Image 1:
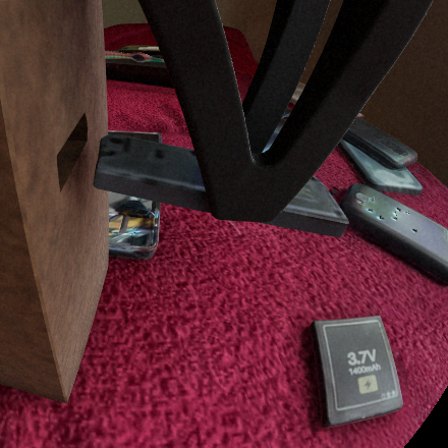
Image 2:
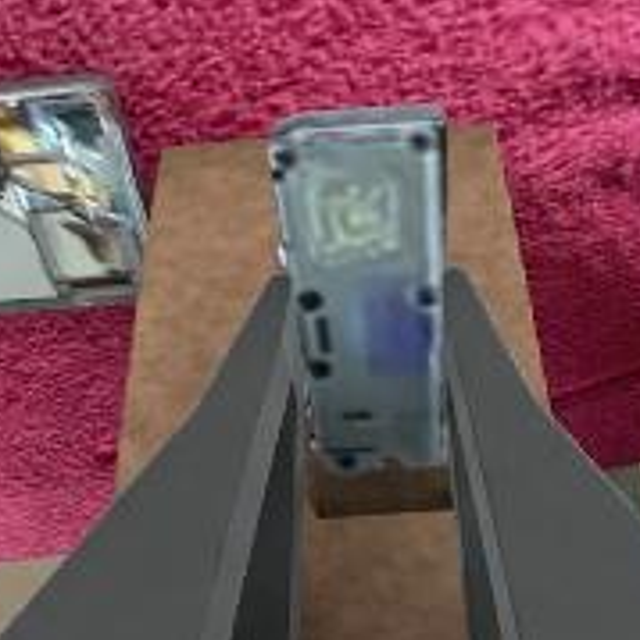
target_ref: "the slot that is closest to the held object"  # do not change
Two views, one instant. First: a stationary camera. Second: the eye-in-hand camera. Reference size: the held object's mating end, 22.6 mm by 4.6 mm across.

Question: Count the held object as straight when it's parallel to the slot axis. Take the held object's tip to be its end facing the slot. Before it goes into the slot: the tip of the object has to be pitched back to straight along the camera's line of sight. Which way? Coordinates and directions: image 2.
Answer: Away from the lens

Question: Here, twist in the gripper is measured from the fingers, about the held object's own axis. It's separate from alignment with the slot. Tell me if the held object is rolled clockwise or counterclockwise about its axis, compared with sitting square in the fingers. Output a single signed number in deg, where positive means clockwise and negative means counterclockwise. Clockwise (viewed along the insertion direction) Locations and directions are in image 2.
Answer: -0.2

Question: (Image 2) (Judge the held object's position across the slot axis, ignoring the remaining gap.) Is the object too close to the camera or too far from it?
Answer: Too far

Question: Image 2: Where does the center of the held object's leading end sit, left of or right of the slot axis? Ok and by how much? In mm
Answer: 0.3 mm left
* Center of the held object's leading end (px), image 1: (95, 155)
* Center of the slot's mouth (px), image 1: (75, 146)
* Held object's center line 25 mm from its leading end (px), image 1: (196, 175)
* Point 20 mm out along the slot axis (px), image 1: (159, 151)
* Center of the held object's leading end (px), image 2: (382, 465)
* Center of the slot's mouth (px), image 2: (386, 491)
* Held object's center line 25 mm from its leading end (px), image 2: (372, 358)
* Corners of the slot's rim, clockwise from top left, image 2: (306, 474), (463, 463), (468, 508), (307, 519)
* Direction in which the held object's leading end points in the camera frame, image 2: [0.04, 0.74, 0.67]
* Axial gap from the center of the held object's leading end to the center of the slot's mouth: 4.9 mm
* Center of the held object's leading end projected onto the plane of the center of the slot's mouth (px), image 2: (383, 479)
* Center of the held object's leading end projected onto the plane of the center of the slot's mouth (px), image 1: (76, 154)
